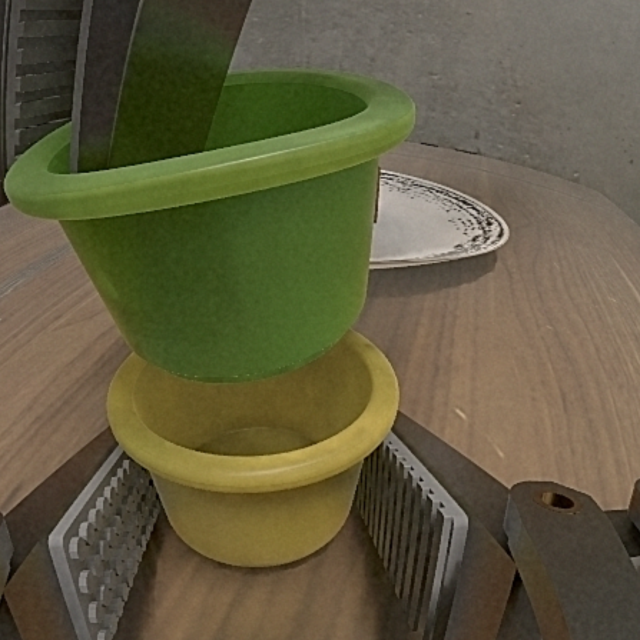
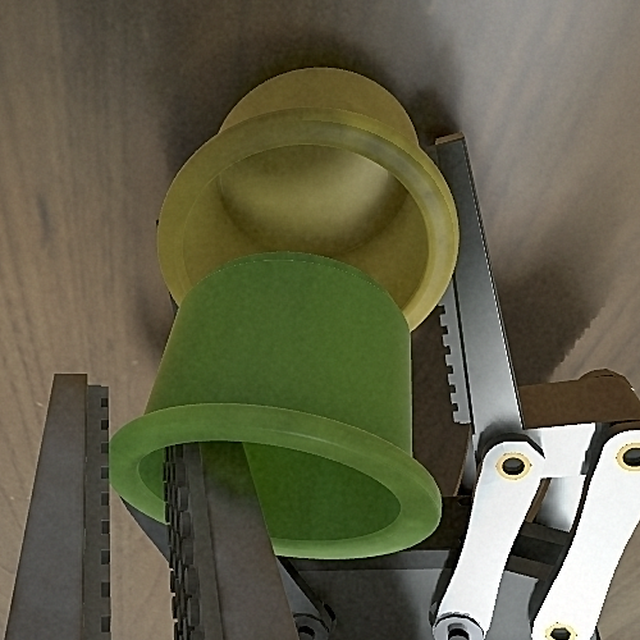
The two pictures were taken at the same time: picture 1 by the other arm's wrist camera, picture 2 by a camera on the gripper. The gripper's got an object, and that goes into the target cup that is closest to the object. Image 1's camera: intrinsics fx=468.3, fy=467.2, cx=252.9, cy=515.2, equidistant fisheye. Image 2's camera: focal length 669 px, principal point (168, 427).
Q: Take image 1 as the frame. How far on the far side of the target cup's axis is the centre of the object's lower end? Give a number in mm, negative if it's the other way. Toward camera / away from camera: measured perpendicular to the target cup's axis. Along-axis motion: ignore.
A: -1.8

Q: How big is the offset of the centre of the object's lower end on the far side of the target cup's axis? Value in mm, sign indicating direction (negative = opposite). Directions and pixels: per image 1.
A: -1.8

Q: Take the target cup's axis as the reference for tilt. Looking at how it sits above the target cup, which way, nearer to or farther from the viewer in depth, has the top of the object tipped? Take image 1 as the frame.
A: Toward the viewer

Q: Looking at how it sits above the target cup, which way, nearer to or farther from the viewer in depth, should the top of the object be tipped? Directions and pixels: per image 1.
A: Away from the viewer

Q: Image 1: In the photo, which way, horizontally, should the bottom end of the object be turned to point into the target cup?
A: Left

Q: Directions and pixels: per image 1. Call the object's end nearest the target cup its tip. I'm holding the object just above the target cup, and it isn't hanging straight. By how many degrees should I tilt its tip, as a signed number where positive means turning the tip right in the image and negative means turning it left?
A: -6°
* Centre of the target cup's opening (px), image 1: (251, 370)
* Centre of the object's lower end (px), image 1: (242, 304)
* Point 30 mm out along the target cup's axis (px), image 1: (240, 213)
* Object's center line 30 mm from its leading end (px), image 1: (206, 133)
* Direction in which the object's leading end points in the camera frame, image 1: [0.14, 0.44, 0.89]
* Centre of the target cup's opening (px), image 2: (299, 263)
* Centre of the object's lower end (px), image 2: (291, 323)
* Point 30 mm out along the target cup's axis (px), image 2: (283, 377)
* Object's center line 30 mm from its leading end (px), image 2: (266, 479)
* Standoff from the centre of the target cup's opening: 14.7 mm
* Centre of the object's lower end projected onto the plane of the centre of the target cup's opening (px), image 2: (298, 271)
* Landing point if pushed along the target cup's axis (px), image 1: (248, 376)

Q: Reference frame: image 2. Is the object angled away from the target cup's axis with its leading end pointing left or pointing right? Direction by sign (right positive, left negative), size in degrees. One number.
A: 1

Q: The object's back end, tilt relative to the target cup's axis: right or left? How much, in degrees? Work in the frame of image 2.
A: Left, 1 degree
